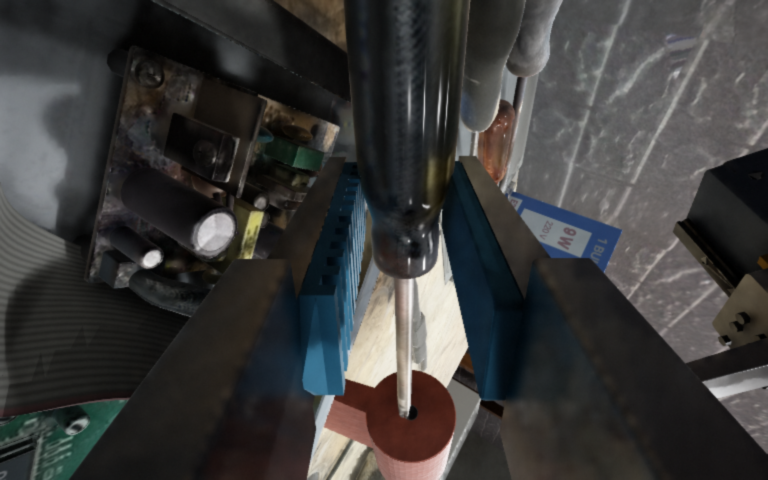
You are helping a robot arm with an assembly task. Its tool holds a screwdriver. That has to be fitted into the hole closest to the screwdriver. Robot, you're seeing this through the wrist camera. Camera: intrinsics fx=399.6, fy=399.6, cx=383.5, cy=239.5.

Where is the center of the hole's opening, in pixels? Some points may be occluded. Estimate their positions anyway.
(410, 412)
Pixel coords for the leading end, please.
(404, 416)
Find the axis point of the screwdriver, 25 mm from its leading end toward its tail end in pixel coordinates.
(404, 390)
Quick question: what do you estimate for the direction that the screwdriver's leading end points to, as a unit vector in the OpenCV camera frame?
[0.03, 0.71, 0.71]
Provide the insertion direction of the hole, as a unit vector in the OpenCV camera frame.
[0.06, 0.67, 0.74]
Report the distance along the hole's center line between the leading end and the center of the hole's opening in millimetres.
10.1 mm
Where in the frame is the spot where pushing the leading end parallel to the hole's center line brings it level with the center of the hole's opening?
(404, 424)
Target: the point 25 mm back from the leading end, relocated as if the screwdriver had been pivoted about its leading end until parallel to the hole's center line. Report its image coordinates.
(403, 393)
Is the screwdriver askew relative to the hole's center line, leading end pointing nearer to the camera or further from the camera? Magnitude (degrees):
3 deg nearer
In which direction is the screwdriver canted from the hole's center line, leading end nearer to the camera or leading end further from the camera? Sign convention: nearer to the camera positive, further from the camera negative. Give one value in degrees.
3
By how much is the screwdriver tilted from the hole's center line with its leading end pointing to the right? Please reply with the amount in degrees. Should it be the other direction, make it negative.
-1
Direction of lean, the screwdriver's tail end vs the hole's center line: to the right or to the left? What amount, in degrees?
1 deg right
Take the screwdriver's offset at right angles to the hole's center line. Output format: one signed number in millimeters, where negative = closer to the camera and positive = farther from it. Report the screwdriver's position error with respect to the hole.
-4.9
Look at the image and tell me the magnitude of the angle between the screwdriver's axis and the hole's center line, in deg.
3
